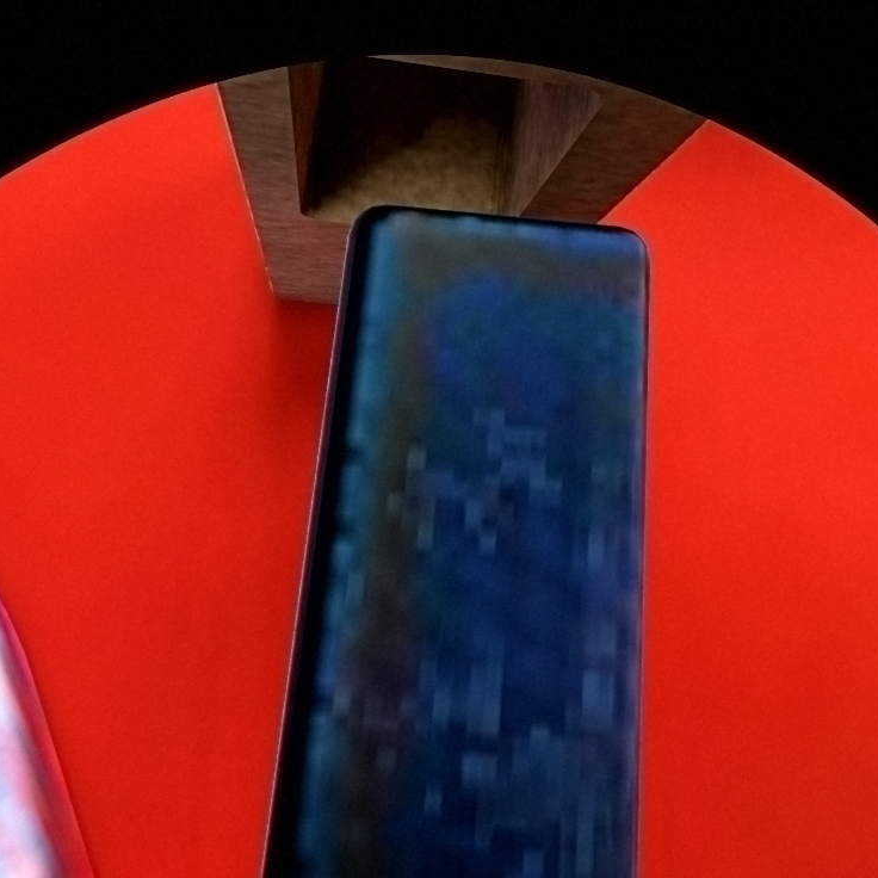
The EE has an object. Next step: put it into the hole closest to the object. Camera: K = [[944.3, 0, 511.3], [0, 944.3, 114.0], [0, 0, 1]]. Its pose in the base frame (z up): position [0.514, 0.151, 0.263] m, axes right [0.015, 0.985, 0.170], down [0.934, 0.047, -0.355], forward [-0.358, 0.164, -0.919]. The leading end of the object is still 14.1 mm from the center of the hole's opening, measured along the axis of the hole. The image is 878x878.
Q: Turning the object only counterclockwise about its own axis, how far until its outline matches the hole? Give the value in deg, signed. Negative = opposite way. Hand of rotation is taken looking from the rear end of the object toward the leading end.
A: -5
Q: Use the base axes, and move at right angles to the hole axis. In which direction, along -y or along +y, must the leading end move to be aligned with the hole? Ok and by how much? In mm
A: 11 mm -y
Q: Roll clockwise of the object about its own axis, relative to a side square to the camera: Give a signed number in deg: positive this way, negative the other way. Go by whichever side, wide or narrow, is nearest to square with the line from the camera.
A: 3
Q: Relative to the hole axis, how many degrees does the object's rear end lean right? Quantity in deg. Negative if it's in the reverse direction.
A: 0
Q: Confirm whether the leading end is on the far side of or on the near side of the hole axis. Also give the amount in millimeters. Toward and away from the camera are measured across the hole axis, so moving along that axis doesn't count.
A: 1 mm to the far side
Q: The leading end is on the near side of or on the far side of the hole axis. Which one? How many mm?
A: 1 mm to the far side
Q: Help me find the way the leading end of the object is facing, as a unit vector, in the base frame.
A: [-1.00, 0.08, 0.02]
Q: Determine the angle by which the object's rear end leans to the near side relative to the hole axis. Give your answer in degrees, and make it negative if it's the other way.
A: -1
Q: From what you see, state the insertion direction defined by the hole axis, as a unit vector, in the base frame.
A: [-1.00, 0.09, 0.00]
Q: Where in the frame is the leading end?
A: [485, 269]
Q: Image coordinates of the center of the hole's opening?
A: [421, 169]
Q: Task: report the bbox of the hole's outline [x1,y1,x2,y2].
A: [285, 44, 612, 241]
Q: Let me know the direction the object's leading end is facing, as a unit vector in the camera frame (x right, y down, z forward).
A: [0.07, -0.93, 0.35]
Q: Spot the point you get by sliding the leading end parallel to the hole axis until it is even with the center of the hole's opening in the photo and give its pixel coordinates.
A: [492, 177]
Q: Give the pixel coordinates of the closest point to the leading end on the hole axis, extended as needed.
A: [410, 261]
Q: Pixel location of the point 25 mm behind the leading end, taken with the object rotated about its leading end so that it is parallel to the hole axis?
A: [469, 452]
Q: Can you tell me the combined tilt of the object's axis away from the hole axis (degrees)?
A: 1
